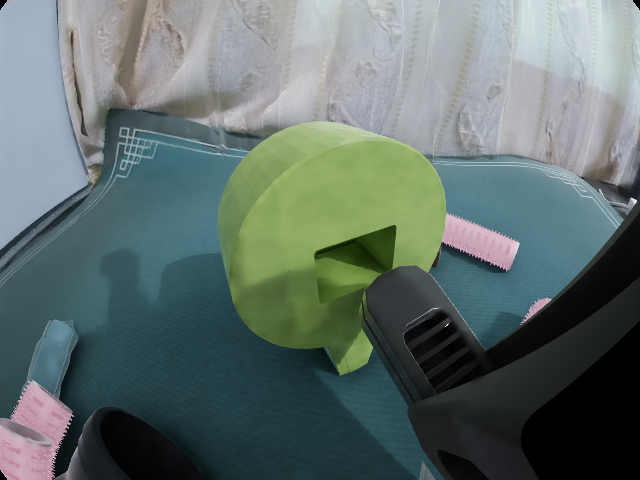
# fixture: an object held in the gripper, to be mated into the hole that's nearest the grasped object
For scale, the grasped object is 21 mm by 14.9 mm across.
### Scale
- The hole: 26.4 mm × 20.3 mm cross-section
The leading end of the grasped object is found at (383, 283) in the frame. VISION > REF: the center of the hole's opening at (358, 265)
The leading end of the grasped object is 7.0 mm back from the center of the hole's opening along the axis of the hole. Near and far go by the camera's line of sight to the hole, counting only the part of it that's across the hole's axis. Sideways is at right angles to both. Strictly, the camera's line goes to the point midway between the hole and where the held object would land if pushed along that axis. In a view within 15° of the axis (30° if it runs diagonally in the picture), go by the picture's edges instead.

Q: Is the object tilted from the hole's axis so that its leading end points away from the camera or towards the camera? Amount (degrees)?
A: towards, 16°

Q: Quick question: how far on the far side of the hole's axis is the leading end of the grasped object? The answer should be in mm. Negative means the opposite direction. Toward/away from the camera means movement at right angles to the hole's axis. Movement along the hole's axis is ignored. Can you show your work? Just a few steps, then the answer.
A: Leading end at (383, 283), hole at (358, 265)
Gap along the axis ≈ 7.0 mm
Pushed straight in, it lands at (370, 269)
Its miss has a component of 11.0 px away from the camera
Scale that way ≈ 2.13 px/mm
Offset = 11.0 / 2.13 = 5.2 mm
Answer: 5.2

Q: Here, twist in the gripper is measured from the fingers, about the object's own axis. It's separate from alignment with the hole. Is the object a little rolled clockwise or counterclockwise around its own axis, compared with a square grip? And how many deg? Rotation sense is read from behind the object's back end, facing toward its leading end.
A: counterclockwise, 3°

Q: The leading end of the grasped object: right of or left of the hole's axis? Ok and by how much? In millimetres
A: right, 1.8 mm

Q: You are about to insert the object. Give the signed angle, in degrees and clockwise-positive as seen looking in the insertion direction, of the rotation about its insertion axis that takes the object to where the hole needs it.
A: +4°

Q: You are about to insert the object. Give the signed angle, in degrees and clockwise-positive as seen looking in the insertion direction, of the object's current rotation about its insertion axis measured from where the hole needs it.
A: -4°

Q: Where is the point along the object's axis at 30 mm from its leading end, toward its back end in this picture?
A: (440, 371)

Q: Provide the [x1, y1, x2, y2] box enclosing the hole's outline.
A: [313, 223, 396, 305]

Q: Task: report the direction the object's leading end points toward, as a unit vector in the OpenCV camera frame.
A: [-0.43, -0.72, 0.55]

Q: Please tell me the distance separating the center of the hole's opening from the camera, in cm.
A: 8.0 cm

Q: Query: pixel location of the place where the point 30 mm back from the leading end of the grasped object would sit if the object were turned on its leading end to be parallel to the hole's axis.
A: (452, 358)

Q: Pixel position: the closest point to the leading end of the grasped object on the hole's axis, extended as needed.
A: (371, 279)
